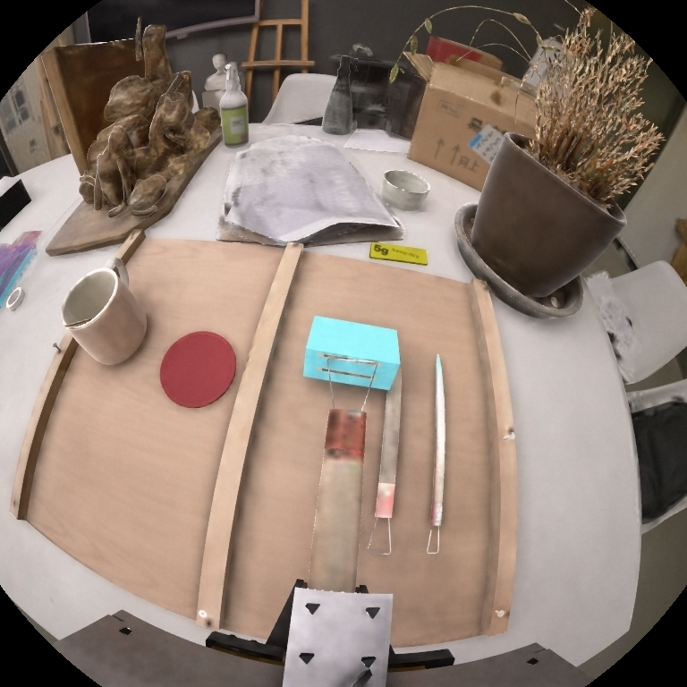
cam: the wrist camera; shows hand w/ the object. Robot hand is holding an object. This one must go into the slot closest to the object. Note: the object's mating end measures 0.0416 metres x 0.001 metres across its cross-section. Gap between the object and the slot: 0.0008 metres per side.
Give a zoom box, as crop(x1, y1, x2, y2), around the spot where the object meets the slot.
crop(220, 320, 500, 600)
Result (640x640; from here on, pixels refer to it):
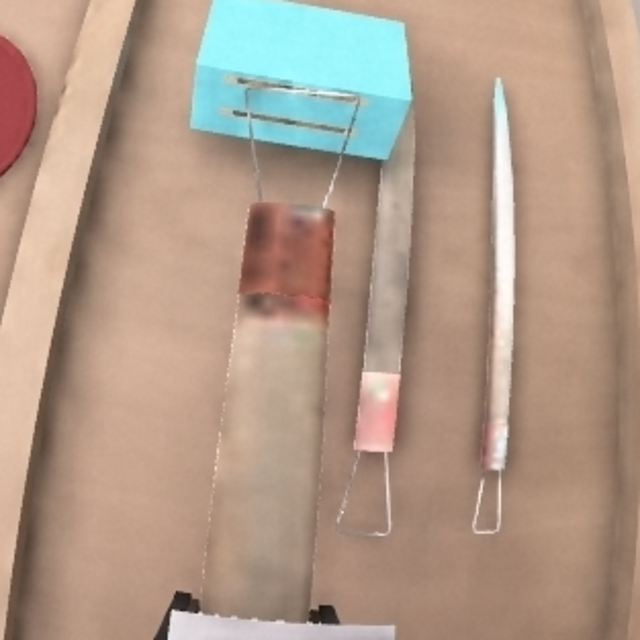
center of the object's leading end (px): (303, 90)
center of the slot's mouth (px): (296, 90)
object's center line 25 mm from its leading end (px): (298, 148)
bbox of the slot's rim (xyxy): [237, 79, 355, 101]
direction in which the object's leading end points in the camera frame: [0.09, -0.75, 0.66]
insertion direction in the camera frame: [0.07, -0.64, 0.77]
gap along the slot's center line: 0.2 mm
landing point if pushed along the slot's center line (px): (303, 89)
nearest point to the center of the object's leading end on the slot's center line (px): (296, 90)
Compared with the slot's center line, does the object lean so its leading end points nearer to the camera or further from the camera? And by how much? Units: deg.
nearer, 9 degrees
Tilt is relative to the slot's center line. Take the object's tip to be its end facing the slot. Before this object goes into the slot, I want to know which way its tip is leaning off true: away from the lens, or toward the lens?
Toward the lens
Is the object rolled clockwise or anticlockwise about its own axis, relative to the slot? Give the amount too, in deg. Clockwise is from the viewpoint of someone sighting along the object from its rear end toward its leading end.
anticlockwise, 7 degrees
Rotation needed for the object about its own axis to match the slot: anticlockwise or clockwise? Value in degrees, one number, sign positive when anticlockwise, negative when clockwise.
-7
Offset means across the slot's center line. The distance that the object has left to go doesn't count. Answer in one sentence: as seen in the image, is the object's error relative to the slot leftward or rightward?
Its error is rightward.
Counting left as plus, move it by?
2.3 mm
